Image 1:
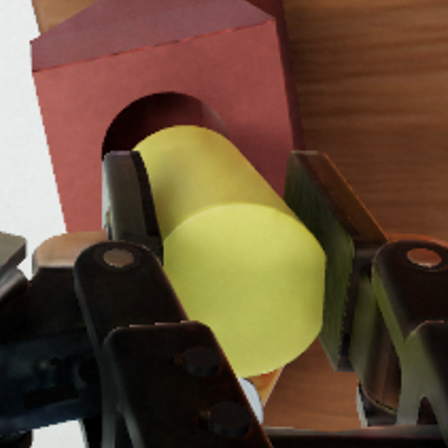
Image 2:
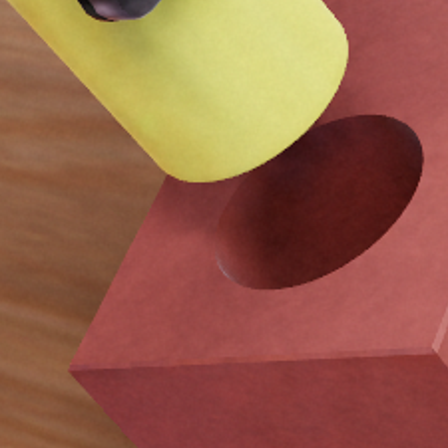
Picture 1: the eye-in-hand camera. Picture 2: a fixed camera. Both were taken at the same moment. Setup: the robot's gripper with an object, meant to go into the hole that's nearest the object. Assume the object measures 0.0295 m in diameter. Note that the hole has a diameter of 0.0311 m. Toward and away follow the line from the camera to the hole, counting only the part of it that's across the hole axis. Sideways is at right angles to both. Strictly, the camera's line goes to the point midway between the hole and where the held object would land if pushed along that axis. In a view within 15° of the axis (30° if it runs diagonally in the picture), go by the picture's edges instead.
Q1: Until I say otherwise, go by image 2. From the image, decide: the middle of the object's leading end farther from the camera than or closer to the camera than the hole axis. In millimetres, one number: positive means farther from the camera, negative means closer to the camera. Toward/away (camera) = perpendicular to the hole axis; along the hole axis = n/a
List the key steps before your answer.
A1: Image 2: leading end at (248, 94), hole at (315, 200)
Image 1: leading end at (184, 190), hole at (166, 154)
Let g be the gap along the axis, d the offset away from image 2's camera, and s the offset to the right in image 2
s ≈ 1.5 mm
In image 2 it looks 16.1 mm out along the axis: 0.83 g + 0.56 d = 16.1
In image 1 it looks 8.8 mm out along the axis: 0.34 g + 0.82 d + 0.47 s = 8.8
Solving: g = 17.7 mm, d = 2.5 mm
=> 2.5
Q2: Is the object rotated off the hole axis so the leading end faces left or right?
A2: right
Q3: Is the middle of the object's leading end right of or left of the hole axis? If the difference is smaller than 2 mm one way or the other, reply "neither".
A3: neither
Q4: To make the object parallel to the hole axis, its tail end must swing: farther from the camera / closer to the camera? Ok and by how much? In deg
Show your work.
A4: If it were straight, the object would be seen about 59° from end-on
It's seen about 56° from end-on
Its tail end leans 59 - 56 = 3° closer to the camera, so its leading end points farther from the camera
=> farther, 3°
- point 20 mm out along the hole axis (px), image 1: (179, 181)
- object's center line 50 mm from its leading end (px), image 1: (227, 271)
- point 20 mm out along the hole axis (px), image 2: (235, 97)
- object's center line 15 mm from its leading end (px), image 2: (183, 19)
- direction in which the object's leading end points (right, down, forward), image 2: [0.64, 0.63, 0.44]
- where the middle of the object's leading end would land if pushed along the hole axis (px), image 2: (318, 184)
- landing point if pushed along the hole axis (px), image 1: (171, 165)
